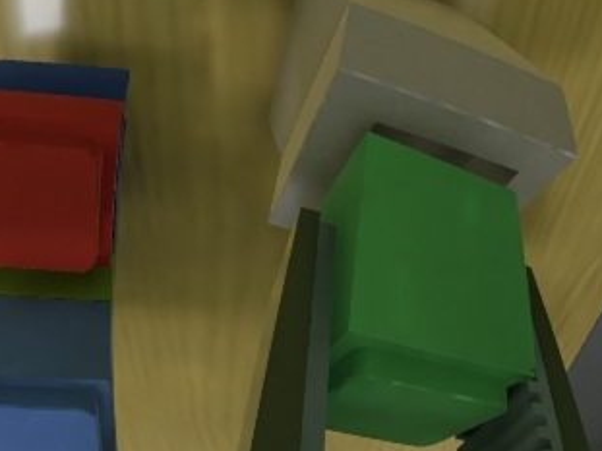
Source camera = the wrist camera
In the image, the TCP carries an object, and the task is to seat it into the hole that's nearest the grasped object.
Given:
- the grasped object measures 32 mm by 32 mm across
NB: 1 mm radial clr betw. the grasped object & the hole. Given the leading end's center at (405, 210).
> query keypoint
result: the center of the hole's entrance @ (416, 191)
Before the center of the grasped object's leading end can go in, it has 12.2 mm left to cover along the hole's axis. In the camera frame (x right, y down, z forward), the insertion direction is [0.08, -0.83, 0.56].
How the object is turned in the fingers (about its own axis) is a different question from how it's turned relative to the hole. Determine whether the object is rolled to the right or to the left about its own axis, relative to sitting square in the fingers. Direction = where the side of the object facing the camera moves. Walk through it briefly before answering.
Across its leading end, its midline runs from (332, 184) to (471, 234)
Square in the fingers, that would run from (329, 189) to (475, 230)
So it's rolled about 6° to the right
So: Right

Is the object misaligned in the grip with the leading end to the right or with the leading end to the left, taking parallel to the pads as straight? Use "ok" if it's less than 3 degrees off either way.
ok

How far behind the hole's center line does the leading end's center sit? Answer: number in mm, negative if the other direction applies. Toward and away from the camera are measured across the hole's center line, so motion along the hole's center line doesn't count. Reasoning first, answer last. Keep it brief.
Leading end at (405, 210), hole at (416, 191)
Gap along the axis ≈ 12.2 mm
Pushed straight in, it lands at (407, 164)
Its miss has a component of 26.8 px toward the viewer
Scale that way ≈ 2.82 px/mm
Offset = 26.8 / 2.82 = 9.5 mm
So: -9.5

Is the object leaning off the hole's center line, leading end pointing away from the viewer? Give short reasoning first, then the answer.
If it were straight, the object would be seen about 55° from end-on
It's seen about 50° from end-on
Its tail end leans 55 - 50 = 5° toward the viewer, so its leading end points away from the viewer
So: Yes

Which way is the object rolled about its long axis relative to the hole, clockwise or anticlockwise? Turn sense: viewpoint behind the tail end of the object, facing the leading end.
Clockwise

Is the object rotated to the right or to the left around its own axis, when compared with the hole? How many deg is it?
Right, 4 degrees
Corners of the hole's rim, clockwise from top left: (374, 121), (519, 171), (446, 245), (323, 210)
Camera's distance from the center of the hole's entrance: 12.6 cm
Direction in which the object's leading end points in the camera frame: [0.07, -0.78, 0.62]
